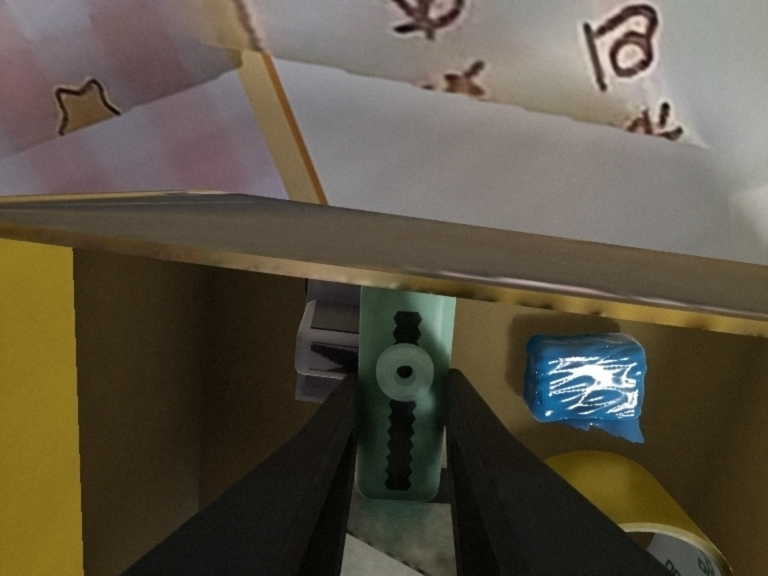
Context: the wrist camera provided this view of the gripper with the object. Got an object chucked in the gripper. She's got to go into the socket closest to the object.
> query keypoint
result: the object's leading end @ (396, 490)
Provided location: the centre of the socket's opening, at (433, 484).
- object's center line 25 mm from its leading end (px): (400, 411)
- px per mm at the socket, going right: 3.3
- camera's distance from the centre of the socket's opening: 14.0 cm
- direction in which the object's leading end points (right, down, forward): [-0.05, 0.98, 0.19]
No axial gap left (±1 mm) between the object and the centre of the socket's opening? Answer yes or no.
yes
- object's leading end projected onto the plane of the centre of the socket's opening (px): (396, 492)
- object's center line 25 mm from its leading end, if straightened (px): (400, 414)
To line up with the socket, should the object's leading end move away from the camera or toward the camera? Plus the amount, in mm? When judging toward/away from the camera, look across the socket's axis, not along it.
away, 5.2 mm
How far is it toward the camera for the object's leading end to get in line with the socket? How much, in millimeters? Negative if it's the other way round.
-5.2
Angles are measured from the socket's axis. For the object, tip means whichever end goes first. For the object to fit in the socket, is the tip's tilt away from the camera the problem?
No
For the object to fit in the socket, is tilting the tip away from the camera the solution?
Yes
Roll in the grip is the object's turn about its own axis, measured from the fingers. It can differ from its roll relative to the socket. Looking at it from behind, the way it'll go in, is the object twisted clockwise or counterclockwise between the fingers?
counterclockwise
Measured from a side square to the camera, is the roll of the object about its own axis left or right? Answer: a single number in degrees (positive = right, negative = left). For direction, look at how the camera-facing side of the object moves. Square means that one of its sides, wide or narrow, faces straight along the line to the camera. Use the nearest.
3
